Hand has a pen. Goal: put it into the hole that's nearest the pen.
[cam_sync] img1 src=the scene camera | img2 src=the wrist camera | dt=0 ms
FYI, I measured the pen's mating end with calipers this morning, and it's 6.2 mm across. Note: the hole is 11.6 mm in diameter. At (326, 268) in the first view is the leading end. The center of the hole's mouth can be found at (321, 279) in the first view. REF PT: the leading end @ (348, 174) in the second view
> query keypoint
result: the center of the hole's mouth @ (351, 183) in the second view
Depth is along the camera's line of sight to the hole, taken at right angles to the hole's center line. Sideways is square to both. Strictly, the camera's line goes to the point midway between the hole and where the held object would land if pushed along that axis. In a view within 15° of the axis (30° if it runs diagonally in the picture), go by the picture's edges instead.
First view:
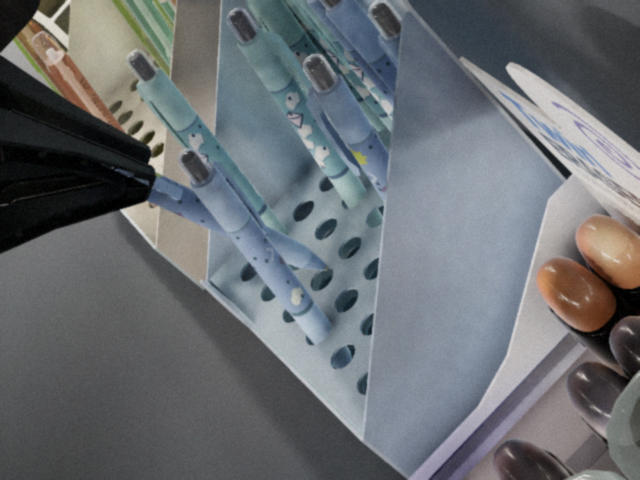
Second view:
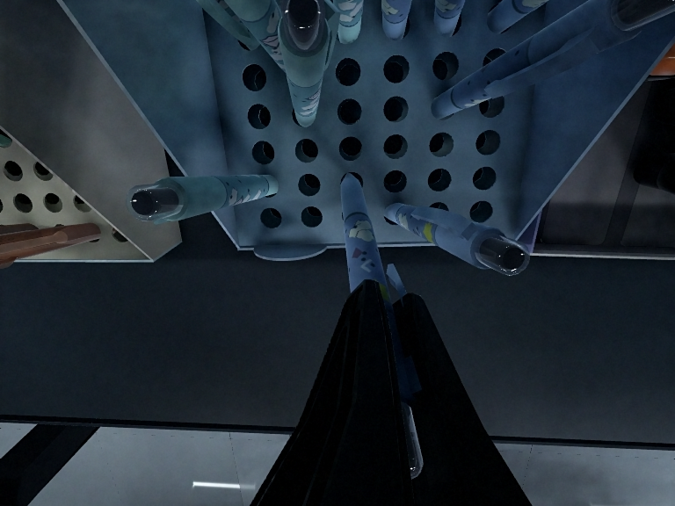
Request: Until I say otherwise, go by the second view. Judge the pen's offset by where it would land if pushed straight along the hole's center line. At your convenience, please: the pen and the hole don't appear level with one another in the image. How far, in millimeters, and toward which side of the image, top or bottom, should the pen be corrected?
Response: Toward the bottom, 4.5 mm
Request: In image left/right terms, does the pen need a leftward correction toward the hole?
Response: No
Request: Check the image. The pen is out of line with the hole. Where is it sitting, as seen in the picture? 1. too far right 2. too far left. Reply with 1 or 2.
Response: 2
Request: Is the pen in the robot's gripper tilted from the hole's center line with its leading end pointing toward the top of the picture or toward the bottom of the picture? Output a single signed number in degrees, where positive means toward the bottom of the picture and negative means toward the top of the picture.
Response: -13
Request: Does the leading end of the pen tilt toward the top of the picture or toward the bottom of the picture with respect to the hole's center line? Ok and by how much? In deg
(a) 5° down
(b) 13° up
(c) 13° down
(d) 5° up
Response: b
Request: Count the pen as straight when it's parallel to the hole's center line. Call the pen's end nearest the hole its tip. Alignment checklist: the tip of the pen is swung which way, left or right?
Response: left
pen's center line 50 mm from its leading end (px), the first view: (236, 225)
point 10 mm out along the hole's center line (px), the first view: (306, 265)
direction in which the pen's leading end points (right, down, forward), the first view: [0.70, 0.34, 0.63]
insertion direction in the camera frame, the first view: [0.62, 0.57, 0.55]
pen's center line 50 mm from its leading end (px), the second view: (357, 223)
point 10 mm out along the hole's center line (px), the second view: (350, 187)
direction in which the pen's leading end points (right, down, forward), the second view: [-0.04, -0.56, 0.83]
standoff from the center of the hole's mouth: 0.8 mm
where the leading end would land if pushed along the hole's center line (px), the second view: (348, 174)
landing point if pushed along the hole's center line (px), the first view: (328, 269)
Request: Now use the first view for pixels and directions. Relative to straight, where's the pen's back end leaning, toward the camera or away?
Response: It's leaning toward the camera.
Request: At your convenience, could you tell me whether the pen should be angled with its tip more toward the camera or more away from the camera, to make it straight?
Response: Toward
